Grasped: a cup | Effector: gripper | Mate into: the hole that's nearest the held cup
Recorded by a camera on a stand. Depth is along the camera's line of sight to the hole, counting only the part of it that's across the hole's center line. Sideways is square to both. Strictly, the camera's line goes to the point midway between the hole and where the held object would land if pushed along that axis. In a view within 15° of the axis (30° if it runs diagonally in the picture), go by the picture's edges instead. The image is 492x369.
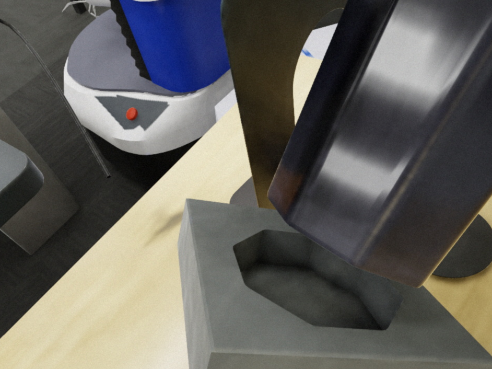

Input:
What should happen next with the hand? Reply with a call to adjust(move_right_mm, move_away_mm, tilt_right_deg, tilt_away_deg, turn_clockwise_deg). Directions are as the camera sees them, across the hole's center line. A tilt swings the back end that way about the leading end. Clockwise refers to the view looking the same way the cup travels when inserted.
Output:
adjust(-4.5, 0.9, -9, -9, 0)
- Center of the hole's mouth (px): (315, 271)
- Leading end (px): (343, 236)
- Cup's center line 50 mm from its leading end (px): (429, 88)
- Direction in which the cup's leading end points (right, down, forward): [-0.41, 0.87, 0.27]
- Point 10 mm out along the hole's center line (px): (324, 246)
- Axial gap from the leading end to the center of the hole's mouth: 16.2 mm
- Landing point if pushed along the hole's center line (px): (328, 278)
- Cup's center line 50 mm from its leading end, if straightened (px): (402, 77)
